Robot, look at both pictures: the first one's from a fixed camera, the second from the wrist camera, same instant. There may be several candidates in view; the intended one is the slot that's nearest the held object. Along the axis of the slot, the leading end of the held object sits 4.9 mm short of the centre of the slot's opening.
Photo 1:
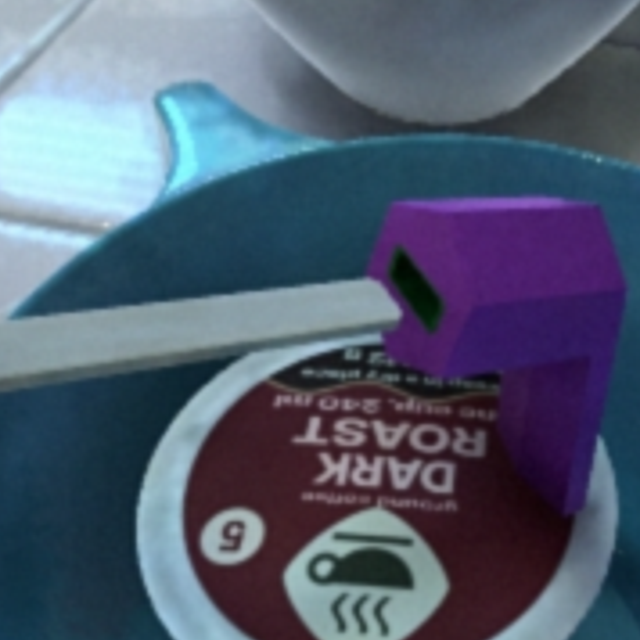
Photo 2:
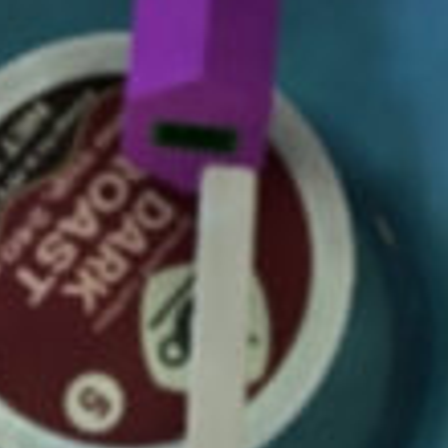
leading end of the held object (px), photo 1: (388, 303)
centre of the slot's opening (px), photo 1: (415, 288)
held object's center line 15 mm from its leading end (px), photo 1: (193, 328)
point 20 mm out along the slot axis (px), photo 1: (168, 312)
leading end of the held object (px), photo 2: (229, 171)
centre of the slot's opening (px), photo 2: (194, 137)
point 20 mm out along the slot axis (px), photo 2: (178, 320)
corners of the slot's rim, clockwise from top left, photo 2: (160, 122), (232, 130), (228, 152), (158, 144)
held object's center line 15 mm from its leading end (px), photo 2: (220, 312)
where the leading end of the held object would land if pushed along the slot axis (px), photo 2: (232, 126)
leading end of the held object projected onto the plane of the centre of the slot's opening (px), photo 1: (443, 297)
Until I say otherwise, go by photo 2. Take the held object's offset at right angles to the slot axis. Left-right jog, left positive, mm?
3.4 mm
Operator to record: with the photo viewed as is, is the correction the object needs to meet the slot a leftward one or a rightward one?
Leftward
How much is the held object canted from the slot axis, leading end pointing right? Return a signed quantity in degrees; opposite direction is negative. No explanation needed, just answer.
-1
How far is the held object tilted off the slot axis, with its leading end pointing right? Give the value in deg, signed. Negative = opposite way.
-1
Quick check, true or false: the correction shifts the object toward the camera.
False
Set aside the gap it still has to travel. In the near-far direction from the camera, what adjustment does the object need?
Move it farther from the camera.
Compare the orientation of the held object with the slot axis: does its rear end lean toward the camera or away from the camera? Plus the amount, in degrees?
1 degree away
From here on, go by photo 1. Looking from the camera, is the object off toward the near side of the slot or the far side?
Near side
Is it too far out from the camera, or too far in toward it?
Too far in toward the camera, 3.7 mm.
